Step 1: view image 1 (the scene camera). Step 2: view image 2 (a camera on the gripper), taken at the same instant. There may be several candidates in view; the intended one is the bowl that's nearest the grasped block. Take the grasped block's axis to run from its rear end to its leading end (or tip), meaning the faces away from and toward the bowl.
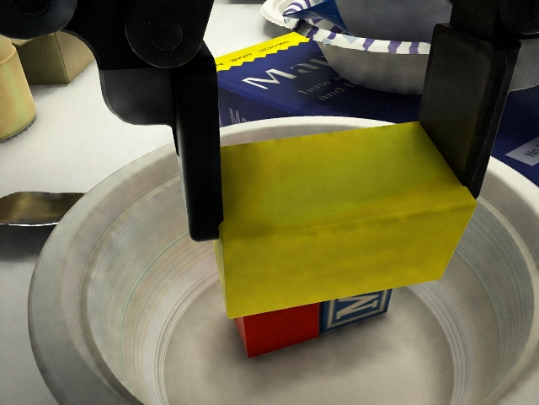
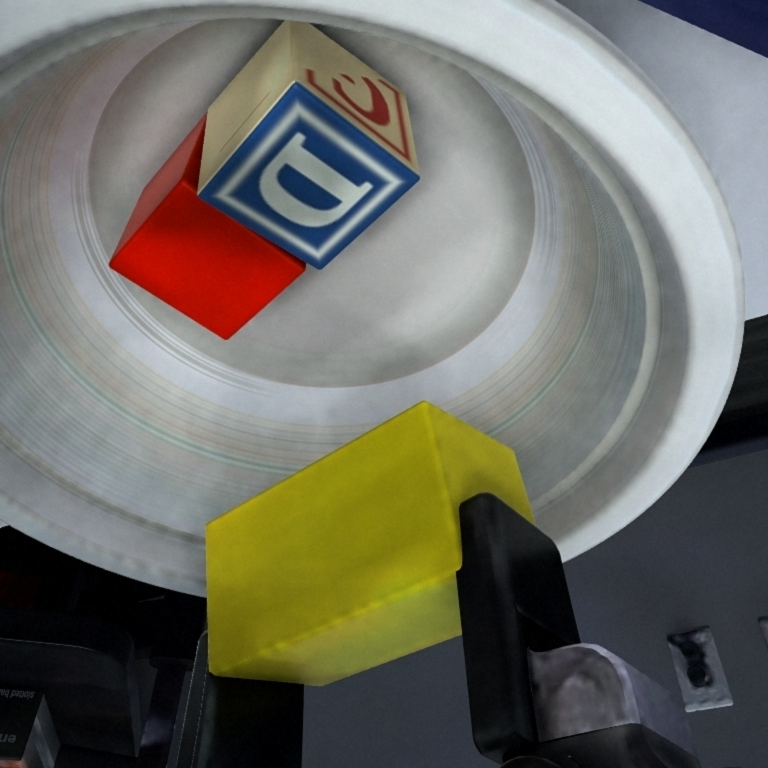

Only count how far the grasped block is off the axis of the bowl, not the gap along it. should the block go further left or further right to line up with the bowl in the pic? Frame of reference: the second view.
further left
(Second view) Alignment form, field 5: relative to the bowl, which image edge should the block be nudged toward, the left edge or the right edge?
Left edge
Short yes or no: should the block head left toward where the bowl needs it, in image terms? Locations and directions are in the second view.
Yes
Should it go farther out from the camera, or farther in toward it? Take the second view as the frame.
Farther in toward the camera, 13.1 mm.
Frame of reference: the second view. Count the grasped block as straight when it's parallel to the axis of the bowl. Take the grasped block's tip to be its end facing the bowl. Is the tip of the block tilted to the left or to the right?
The tip is tilted to the left.
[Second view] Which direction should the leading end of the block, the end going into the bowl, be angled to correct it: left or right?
right
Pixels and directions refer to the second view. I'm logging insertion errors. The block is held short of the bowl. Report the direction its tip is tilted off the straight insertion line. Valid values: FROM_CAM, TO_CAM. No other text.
TO_CAM
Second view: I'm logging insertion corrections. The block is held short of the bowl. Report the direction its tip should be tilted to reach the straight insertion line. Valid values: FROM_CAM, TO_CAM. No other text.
FROM_CAM
